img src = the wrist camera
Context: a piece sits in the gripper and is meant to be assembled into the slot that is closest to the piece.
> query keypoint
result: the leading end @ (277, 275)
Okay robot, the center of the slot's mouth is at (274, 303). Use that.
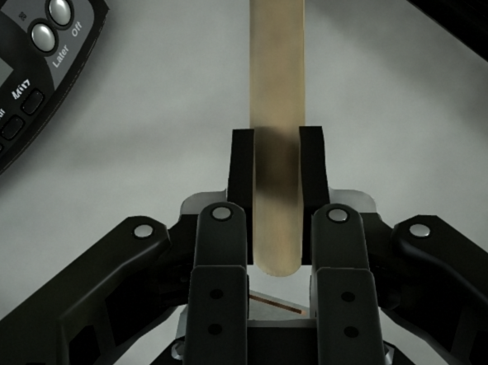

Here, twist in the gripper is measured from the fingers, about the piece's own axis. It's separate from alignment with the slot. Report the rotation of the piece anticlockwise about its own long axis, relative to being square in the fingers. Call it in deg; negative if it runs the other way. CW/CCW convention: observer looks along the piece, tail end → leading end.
-13.7
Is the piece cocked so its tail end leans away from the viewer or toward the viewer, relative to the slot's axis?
toward
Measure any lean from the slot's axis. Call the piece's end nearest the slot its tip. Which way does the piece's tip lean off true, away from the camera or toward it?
Away
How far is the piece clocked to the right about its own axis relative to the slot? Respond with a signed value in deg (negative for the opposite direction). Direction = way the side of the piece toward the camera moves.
-3.0
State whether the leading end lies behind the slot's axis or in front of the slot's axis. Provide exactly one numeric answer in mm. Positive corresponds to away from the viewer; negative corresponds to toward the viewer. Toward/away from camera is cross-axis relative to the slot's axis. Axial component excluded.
11
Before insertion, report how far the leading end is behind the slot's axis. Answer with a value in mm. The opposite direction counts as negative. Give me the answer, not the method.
11
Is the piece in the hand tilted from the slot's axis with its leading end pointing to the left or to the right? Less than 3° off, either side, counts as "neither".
right
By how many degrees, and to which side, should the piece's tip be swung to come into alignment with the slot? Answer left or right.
12.9 degrees, left
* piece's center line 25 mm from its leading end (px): (277, 209)
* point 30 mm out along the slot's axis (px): (296, 220)
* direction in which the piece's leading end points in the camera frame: [0.04, 0.90, 0.44]
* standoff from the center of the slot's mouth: 5 mm
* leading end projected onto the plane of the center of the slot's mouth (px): (274, 288)
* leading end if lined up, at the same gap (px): (277, 291)
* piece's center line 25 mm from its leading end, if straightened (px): (295, 208)
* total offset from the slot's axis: 11 mm
